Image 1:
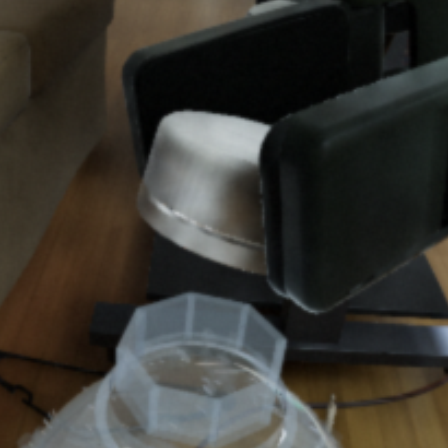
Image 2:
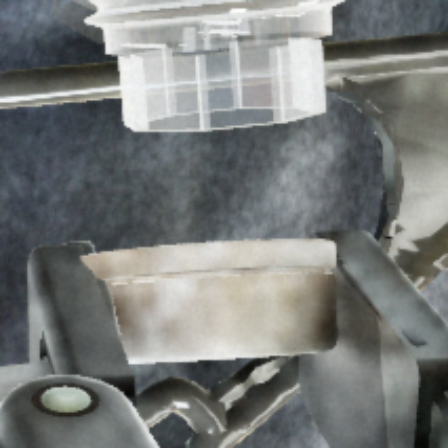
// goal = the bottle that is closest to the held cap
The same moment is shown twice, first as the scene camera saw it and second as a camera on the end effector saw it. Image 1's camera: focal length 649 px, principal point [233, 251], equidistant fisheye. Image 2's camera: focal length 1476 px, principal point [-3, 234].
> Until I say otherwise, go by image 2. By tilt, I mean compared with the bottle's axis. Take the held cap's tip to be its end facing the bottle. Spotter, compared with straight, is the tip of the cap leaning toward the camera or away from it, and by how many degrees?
Away from the camera, 14°
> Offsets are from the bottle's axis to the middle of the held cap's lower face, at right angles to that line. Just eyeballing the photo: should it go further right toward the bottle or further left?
It should go further right.
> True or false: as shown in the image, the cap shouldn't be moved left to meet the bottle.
True
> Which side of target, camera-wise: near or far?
Near.
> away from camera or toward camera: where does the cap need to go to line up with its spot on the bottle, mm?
away from camera, 8 mm
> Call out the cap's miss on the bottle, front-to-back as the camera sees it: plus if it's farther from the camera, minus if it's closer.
-8 mm
